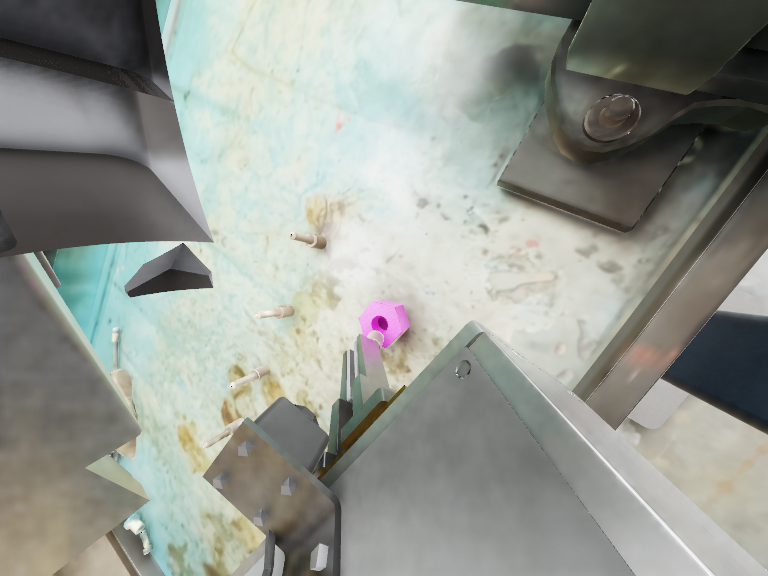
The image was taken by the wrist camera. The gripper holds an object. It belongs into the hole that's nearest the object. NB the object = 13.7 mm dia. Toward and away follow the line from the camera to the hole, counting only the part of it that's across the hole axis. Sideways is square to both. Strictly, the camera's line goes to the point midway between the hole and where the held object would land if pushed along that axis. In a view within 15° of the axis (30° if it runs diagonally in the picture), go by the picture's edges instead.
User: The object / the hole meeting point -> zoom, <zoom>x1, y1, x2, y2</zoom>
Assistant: <zoom>310, 300, 410, 400</zoom>
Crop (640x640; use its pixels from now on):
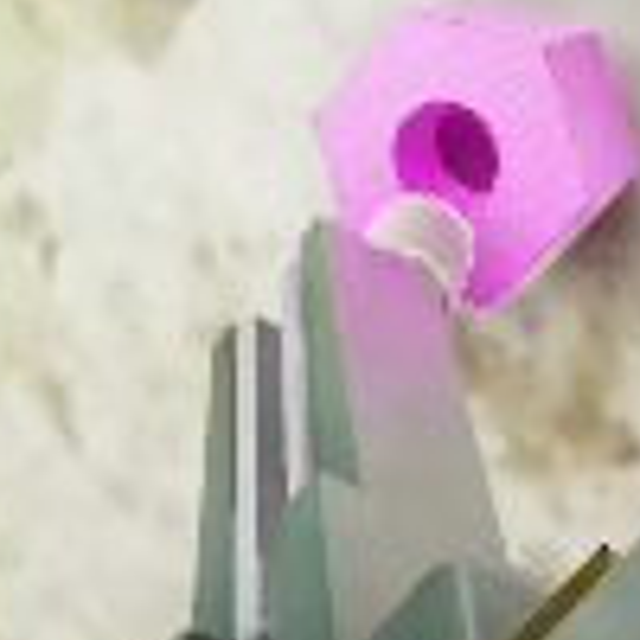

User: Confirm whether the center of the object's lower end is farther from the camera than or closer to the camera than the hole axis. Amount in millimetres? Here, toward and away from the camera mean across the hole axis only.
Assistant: 5.9 mm farther

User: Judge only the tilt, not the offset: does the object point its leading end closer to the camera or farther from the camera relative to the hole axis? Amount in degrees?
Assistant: Unclear from this view: probably between 10.0 degrees closer and 26.0 degrees farther. I'd look again from closer, or from another side.

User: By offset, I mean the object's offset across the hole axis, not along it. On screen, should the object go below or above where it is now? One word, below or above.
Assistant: above
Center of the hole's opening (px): [444, 157]
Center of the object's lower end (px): [420, 244]
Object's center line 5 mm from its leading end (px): [413, 260]
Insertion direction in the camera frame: [0.35, -0.03, 0.94]
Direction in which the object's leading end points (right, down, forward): [0.14, -0.19, 0.97]
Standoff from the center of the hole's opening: 5.7 mm
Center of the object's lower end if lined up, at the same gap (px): [428, 165]
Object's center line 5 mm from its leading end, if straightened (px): [405, 253]
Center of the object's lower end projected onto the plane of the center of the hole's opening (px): [437, 235]
